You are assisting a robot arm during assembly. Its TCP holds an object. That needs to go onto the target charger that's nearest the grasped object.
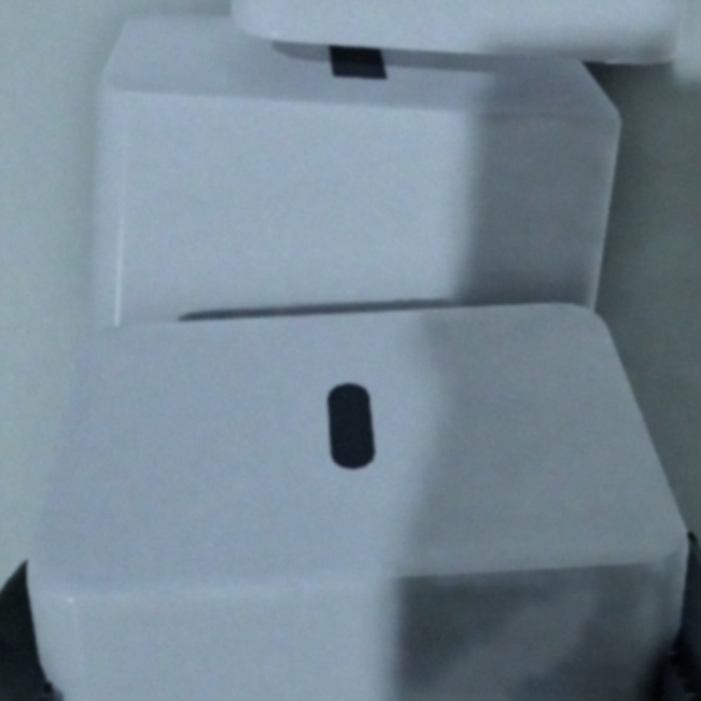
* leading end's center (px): (347, 521)
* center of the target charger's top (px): (339, 392)
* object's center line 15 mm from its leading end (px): (358, 676)
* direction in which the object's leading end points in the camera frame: [-0.05, -0.38, 0.92]
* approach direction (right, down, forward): [-0.04, -0.25, 0.97]
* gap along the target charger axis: 14 mm
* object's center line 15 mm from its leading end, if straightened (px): (357, 655)
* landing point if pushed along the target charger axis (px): (340, 428)
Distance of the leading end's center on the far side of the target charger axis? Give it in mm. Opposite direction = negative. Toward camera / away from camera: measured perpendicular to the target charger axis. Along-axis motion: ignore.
+4
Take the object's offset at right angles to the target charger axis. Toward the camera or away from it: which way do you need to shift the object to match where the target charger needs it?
Toward
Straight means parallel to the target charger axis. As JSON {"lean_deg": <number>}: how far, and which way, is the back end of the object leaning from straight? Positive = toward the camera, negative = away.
{"lean_deg": -8}
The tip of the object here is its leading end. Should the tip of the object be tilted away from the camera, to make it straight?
Yes
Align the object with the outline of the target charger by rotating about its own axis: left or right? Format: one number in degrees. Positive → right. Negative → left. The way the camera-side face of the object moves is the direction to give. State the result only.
+6
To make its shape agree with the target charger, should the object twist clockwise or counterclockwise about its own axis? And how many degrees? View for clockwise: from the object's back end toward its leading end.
clockwise, 6°
